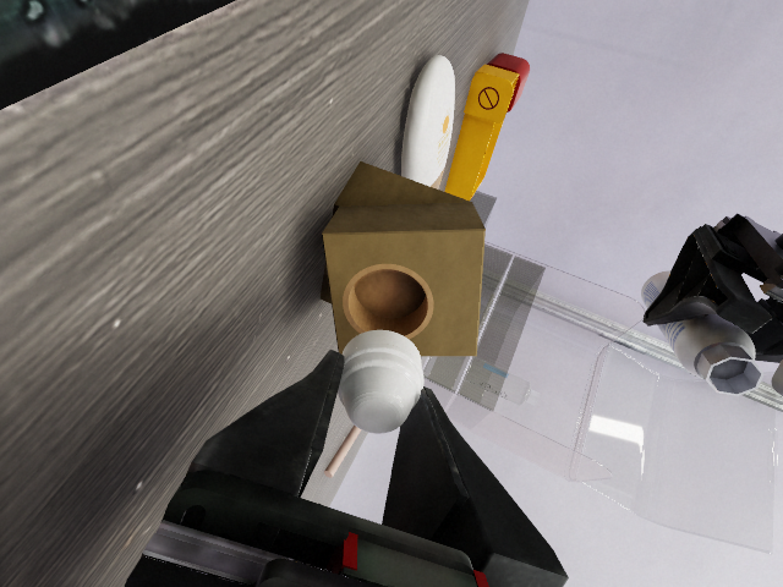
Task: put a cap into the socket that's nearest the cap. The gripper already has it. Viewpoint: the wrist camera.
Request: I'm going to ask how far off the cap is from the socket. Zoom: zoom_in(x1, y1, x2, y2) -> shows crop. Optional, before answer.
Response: zoom_in(280, 240, 510, 470)
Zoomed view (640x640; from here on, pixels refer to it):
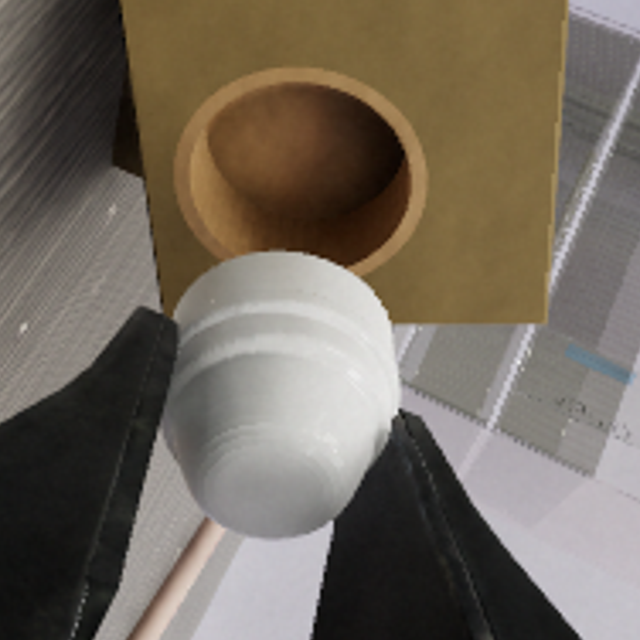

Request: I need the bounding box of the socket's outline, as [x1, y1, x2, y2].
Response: [189, 82, 411, 275]

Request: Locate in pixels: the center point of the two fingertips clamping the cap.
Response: (245, 438)

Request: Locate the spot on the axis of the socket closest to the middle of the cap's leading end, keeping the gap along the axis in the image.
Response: (289, 265)

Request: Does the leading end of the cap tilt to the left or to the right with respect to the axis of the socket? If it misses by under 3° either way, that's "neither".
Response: neither

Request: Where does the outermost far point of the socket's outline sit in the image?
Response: (288, 274)

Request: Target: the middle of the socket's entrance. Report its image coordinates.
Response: (299, 183)

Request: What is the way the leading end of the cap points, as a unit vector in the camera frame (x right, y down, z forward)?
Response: [0.04, -0.48, 0.88]

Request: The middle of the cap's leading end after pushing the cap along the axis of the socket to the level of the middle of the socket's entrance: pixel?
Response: (292, 253)

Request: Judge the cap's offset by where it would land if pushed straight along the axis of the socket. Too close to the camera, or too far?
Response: Too far.

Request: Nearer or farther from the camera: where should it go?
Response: nearer

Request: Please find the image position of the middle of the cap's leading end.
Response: (281, 341)
